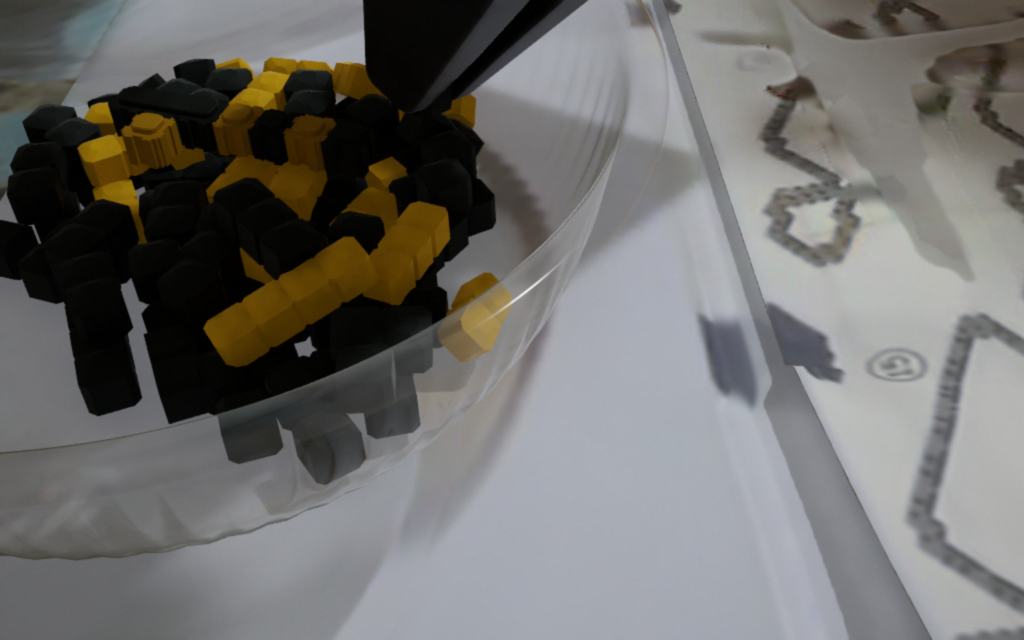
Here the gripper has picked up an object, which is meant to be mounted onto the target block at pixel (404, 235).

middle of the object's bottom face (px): (420, 105)
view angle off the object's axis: 69°
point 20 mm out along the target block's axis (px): (391, 135)
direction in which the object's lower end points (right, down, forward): [-0.14, 0.85, 0.51]
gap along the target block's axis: 19.0 mm
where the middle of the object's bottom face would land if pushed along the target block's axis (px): (429, 198)
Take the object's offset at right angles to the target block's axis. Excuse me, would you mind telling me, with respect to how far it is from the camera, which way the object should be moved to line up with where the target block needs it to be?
Nearer the camera
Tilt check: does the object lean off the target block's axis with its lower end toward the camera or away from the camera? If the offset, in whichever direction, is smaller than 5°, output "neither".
toward
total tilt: 15°
